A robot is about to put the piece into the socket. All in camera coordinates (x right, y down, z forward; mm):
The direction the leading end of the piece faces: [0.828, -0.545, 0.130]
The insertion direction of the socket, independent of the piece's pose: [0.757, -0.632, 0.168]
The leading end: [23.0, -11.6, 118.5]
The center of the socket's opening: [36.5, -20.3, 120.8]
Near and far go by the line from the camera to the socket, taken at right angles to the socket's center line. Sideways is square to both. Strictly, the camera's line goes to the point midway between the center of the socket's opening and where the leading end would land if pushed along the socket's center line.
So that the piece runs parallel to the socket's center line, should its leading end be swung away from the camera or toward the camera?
Away
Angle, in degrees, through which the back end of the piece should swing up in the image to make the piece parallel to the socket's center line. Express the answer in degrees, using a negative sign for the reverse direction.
-7
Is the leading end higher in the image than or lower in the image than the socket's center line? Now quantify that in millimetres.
2.0 mm higher
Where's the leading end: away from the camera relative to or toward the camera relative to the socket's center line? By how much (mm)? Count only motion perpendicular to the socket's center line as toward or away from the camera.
0.3 mm away
